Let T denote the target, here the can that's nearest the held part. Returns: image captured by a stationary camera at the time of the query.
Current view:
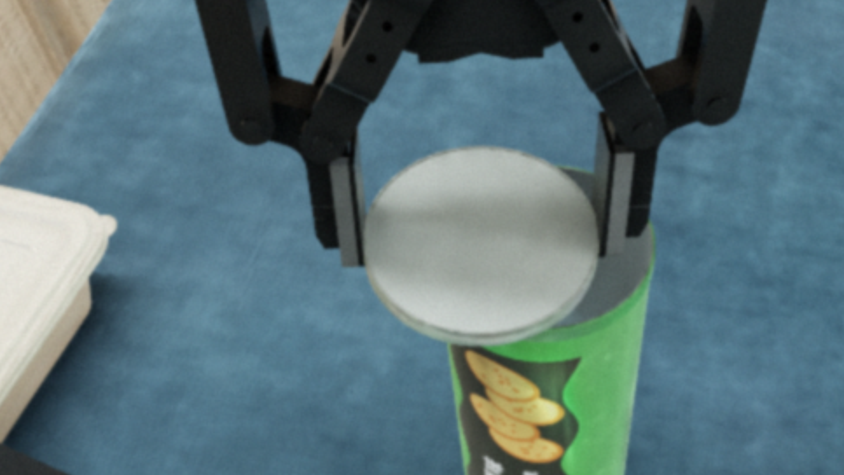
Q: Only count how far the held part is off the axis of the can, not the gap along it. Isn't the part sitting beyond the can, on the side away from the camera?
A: No
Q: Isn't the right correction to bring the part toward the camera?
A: No
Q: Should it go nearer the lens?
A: No
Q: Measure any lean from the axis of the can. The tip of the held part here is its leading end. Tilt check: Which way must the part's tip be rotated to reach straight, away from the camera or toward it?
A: The tip must be rotated 5° toward the camera.
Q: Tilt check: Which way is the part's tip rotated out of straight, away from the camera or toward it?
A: The tip is rotated 5° away from the camera.
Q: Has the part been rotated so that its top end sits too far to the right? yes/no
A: yes
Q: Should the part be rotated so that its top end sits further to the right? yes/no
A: no
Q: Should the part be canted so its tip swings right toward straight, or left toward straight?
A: Right
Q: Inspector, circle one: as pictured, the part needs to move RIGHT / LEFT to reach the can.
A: Right
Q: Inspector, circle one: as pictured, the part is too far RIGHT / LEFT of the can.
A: Left
